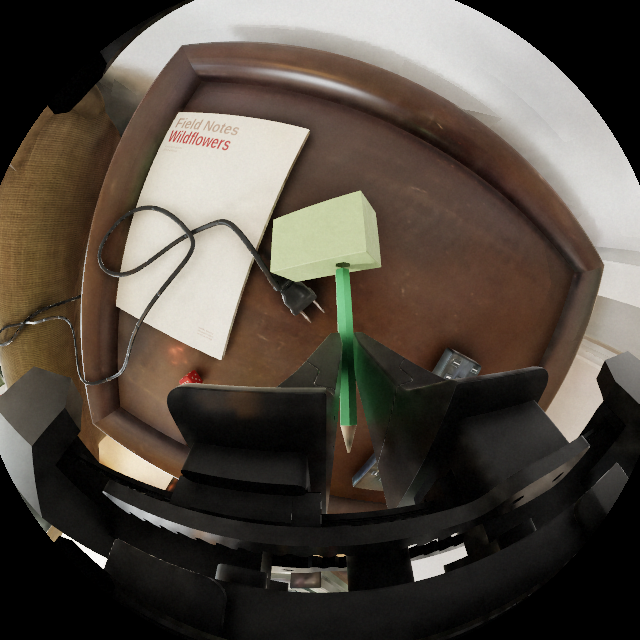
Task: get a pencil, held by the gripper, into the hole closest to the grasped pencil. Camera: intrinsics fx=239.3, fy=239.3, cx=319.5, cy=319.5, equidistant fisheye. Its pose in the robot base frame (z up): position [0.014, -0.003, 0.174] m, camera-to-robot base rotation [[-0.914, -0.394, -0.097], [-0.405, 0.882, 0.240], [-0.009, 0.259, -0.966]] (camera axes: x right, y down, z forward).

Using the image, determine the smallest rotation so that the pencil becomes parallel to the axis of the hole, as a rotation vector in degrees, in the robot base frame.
[-13, -6, 0]

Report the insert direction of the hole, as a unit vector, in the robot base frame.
[0.39, -0.84, -0.38]

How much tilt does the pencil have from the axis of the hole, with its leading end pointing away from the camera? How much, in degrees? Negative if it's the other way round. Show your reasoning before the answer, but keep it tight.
If it were straight, the pencil would be seen about 71° from end-on
It's seen about 58° from end-on
Its tail end leans 71 - 58 = 13° nearer to the camera, so its leading end points further from the camera
Answer: 13

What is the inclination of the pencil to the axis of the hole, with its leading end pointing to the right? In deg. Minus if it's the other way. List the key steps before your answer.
Leading end at [342, 271]
50 mm back along its center line: [347, 367]
If it were straight, that would be at [344, 368]
The difference has a component of 2.6 px to the right
At about 2.12 px/mm, that's 2.6 / 2.12 = 1.2 mm
Its tail end leans asin(1.2 / 50) = 1° that way, so its leading end points to the left
Answer: -1

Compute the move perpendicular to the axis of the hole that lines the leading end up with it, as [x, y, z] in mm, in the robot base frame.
[0.3, -1.3, 3.1]

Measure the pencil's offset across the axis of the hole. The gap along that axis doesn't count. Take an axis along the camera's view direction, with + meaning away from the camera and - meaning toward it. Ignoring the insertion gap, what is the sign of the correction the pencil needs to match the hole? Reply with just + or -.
-

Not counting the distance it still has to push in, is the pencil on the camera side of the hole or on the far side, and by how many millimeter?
On the far side, 3.3 mm.

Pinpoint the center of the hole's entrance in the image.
[343, 264]

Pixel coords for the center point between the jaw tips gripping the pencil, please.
[344, 343]

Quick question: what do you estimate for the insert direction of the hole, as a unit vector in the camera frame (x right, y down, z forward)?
[-0.01, -0.99, 0.12]

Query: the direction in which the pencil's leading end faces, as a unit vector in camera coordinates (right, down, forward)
[-0.01, -0.93, 0.36]

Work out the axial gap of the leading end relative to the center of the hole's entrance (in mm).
2.4 mm

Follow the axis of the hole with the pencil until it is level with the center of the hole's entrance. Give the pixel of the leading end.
[341, 267]
